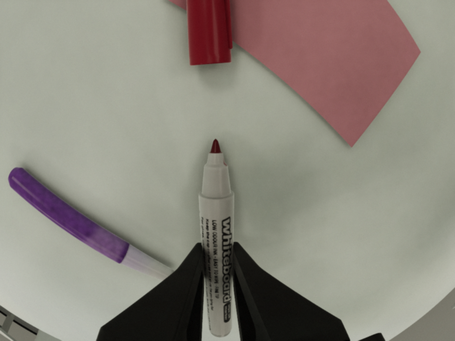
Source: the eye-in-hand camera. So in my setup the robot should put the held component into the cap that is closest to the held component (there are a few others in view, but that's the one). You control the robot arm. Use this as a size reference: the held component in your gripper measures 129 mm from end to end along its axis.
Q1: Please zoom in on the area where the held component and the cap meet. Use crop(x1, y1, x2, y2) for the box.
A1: crop(110, 50, 290, 230)
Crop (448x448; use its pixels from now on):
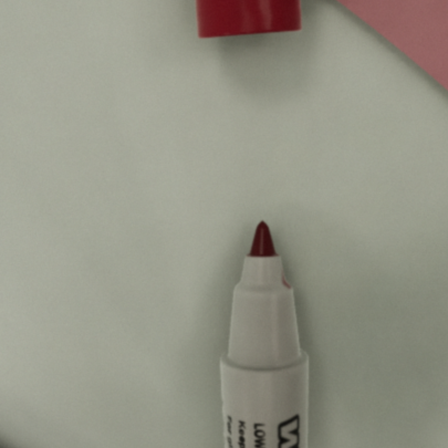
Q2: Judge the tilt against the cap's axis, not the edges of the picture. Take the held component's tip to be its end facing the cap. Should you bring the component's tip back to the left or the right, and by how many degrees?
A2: The left, 4°
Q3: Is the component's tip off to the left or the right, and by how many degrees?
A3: The right, 4°
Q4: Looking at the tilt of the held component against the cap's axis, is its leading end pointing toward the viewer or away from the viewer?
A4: away
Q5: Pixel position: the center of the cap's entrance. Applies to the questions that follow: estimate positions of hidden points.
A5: (250, 34)
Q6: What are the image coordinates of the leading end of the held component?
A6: (262, 220)
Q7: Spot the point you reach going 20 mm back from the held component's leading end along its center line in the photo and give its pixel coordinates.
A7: (263, 329)
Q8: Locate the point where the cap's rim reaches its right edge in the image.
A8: (296, 31)
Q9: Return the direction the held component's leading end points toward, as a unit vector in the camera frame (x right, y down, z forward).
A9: [0.00, -0.97, -0.22]
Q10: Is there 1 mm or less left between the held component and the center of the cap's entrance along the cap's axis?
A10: no
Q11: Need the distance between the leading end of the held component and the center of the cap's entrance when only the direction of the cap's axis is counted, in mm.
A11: 32.2
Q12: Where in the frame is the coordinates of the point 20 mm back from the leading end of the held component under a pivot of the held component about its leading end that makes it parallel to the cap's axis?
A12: (270, 318)
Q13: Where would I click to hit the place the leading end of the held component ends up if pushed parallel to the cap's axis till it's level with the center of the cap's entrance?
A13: (248, 34)
